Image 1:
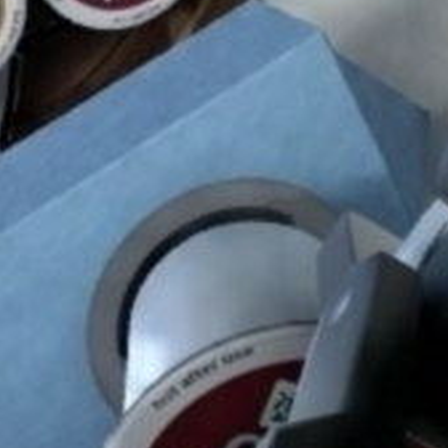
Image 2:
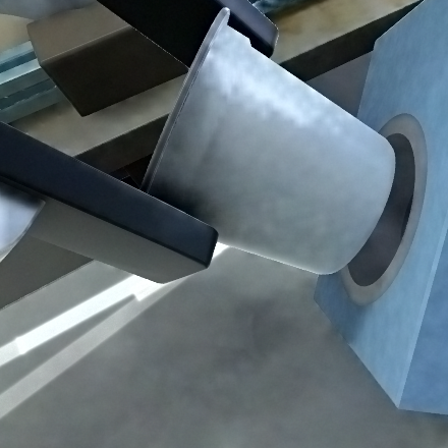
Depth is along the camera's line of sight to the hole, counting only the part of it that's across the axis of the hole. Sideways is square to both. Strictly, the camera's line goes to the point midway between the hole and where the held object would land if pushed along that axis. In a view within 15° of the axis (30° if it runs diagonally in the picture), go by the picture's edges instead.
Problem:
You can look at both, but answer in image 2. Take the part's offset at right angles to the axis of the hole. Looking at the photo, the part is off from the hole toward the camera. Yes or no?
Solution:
Yes
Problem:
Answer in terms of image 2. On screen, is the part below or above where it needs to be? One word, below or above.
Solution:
below
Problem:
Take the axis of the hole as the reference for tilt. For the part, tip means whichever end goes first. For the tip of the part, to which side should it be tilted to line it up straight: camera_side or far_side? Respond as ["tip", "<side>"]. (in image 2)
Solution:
["tip", "camera_side"]
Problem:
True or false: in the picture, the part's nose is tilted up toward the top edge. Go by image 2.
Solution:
False
